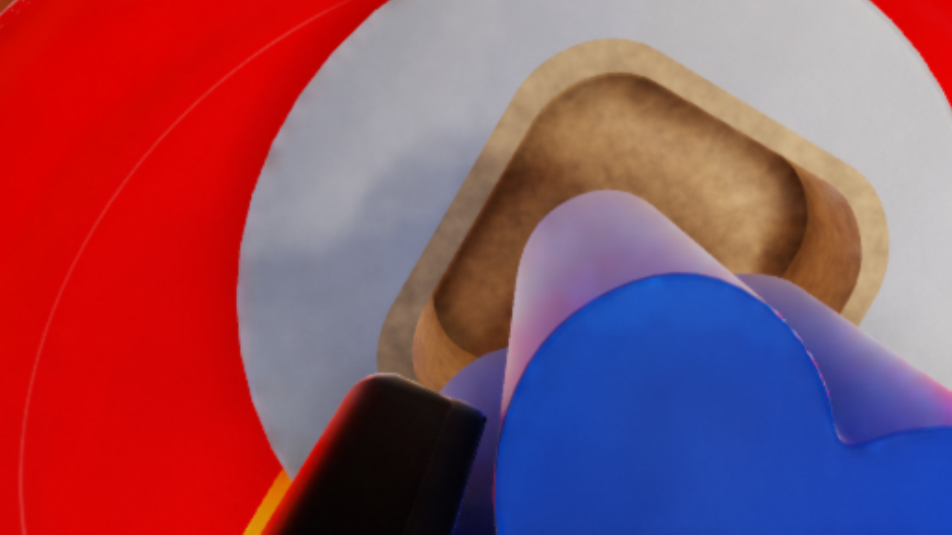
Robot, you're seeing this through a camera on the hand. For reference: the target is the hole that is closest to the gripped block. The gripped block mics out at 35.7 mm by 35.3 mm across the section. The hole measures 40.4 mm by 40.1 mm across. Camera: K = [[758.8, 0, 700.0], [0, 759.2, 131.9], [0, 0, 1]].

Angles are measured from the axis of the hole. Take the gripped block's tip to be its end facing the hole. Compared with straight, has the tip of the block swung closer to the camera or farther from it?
farther

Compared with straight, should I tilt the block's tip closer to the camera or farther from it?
Closer to the camera.

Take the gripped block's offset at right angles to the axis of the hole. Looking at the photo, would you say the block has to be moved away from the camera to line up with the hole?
No

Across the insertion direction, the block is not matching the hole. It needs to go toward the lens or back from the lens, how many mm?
Toward the lens, 8 mm.

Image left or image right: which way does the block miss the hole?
Image left

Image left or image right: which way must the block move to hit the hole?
Image right

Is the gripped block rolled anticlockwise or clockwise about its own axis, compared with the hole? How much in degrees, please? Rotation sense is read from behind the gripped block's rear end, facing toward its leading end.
1° clockwise
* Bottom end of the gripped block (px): [636, 395]
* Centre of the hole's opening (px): [651, 301]
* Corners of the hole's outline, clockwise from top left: [580, 37], [894, 221], [712, 529], [375, 391]
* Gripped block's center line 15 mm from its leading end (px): [659, 462]
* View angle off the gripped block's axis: 22°
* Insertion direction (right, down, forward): [-0.22, -0.16, 0.96]
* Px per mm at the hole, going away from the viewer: 8.9
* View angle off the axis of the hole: 23°
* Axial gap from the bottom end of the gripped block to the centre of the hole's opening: 3 mm
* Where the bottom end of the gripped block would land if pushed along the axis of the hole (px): [632, 381]
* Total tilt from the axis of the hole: 7°
